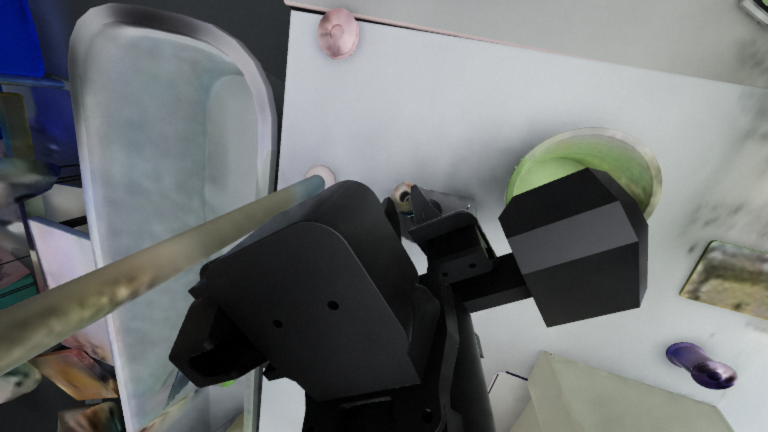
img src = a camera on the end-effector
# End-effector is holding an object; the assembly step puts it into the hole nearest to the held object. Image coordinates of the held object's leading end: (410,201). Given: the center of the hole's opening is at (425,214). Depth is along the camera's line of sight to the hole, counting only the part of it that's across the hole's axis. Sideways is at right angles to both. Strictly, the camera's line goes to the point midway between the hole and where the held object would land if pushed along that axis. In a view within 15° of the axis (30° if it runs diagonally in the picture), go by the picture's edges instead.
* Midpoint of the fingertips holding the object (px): (402,197)
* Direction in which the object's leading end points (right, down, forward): [0.52, 0.24, 0.82]
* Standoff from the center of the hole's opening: 3.3 mm
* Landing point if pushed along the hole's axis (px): (412,203)

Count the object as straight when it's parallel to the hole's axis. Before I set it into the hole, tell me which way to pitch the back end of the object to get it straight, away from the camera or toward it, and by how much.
Away from the camera by 6°

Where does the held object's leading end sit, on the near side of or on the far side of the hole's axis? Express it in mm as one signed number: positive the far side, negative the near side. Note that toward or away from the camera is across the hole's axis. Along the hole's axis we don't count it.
15.0

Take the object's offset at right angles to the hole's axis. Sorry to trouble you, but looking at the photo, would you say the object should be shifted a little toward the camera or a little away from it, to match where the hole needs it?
toward

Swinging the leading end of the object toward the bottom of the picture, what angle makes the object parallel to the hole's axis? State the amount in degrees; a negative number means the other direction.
4
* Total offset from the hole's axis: 15.0 mm
